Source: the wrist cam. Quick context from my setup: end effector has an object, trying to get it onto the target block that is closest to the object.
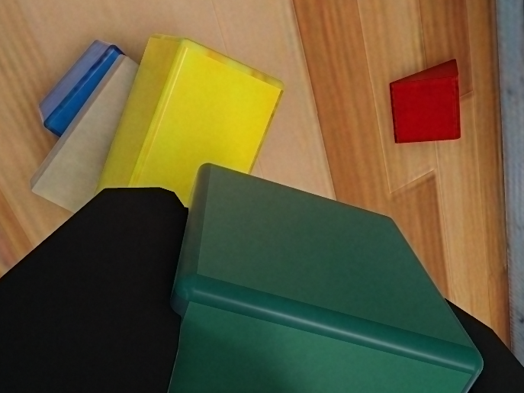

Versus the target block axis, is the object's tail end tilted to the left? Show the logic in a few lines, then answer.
Leading end at (267, 269)
20 mm back along its center line: (277, 366)
If it were straight, that would be at (346, 346)
The difference has a component of 63.5 px to the left
At about 7.67 px/mm, that's 63.5 / 7.67 = 8.3 mm
Its tail end leans asin(8.3 / 20) = 25° that way, so its leading end points to the right
=> yes
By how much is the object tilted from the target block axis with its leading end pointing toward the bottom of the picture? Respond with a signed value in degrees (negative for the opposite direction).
-3
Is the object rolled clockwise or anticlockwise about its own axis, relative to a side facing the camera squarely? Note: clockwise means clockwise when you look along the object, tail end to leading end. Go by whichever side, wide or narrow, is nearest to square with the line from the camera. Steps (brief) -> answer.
Across its leading end, its midline runs from (173, 243) to (356, 293)
Square to the camera, that would run from (171, 279) to (364, 259)
So it's rolled about 24° clockwise
=> clockwise
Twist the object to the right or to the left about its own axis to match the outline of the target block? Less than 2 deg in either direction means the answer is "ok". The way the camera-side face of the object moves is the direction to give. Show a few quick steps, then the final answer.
Across its leading end, its midline runs from (173, 243) to (356, 293)
Matched to the target block, that would run from (177, 234) to (351, 301)
So it's rolled about 6° to the left
=> right
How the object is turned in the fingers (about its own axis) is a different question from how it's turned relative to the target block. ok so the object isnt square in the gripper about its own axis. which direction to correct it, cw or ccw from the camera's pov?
cw
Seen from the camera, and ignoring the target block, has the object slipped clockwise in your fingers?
No
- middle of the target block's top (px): (193, 184)
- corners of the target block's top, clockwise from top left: (184, 36), (289, 83), (200, 306), (91, 291)
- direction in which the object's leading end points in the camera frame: [-0.02, -0.37, 0.93]
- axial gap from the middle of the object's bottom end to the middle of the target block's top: 42.6 mm
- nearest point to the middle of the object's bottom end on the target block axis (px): (284, 267)
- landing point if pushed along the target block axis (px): (180, 184)
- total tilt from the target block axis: 25 deg
